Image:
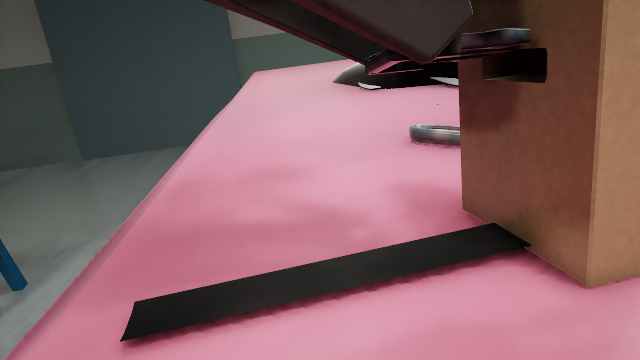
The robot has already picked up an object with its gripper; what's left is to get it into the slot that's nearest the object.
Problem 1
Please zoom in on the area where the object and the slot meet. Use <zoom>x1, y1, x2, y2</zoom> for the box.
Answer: <zoom>340, 0, 630, 290</zoom>
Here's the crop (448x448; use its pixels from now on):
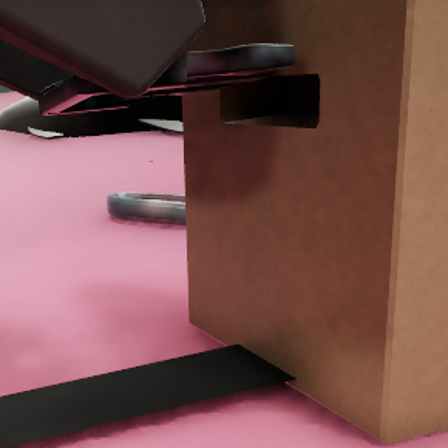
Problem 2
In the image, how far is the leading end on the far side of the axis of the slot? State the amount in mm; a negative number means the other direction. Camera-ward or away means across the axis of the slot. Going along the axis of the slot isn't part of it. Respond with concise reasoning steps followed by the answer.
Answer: Leading end at (271, 66), slot at (264, 101)
Gap along the axis ≈ 0.2 mm
Pushed straight in, it lands at (272, 66)
Its miss has a component of 9.6 px towards the camera
Scale that way ≈ 4.0 px/mm
Offset = 9.6 / 4.0 = 2.4 mm
Answer: -2.4
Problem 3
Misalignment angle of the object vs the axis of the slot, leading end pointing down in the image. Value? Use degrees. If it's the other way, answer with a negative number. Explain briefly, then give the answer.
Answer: Leading end at (271, 66)
30 mm back along its center line: (91, 83)
If it were straight, that would be at (94, 91)
The difference has a component of 9.3 px up in the image
At about 6.79 px/mm, that's 9.3 / 6.79 = 1.4 mm
Its back end leans asin(1.4 / 30) = 3° that way, so its leading end points down in the image
Answer: 3
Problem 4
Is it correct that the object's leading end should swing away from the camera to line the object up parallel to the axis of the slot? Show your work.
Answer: Leading end at (271, 66)
30 mm back along its center line: (91, 83)
If it were straight, that would be at (94, 91)
The difference has a component of 3.0 px away from the camera
At about 2.58 px/mm, that's 3.0 / 2.58 = 1.2 mm
Its back end leans asin(1.2 / 30) = 2° that way, so its leading end points towards the camera
Answer: Yes
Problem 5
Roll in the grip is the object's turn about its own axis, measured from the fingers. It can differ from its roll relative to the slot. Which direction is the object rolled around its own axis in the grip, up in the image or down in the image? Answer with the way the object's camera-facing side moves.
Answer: Up
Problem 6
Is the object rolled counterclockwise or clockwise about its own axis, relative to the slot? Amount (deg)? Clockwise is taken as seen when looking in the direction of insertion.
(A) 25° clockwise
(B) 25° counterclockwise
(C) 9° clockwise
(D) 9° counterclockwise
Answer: D
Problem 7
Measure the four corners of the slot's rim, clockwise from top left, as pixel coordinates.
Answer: (219, 78), (320, 73), (318, 128), (220, 123)
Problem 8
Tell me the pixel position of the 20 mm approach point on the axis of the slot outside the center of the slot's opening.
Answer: (152, 118)
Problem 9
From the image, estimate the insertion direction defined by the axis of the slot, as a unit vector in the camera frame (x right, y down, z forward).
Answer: [0.97, -0.18, 0.17]
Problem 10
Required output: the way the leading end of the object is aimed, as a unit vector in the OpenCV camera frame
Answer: [0.98, -0.13, 0.14]
